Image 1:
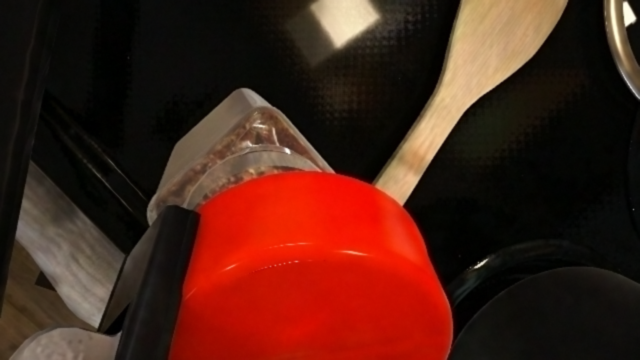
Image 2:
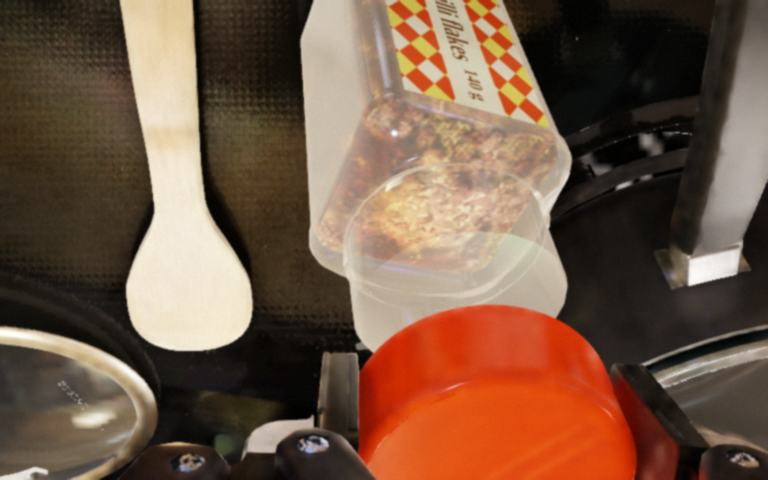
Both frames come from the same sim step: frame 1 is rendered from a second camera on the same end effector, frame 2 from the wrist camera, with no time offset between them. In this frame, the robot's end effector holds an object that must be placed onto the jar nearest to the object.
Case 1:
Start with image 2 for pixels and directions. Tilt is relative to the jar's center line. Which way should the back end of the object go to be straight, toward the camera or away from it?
Away from the camera, by 19°.

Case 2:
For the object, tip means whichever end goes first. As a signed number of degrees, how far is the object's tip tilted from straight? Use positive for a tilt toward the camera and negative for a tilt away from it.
-19°

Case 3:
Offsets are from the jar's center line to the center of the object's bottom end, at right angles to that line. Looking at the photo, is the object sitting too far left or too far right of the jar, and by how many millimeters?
Too far left, 1.4 mm

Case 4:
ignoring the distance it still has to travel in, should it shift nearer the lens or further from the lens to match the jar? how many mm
nearer the lens, 5.2 mm

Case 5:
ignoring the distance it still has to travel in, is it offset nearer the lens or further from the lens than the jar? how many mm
further from the lens, 5.2 mm
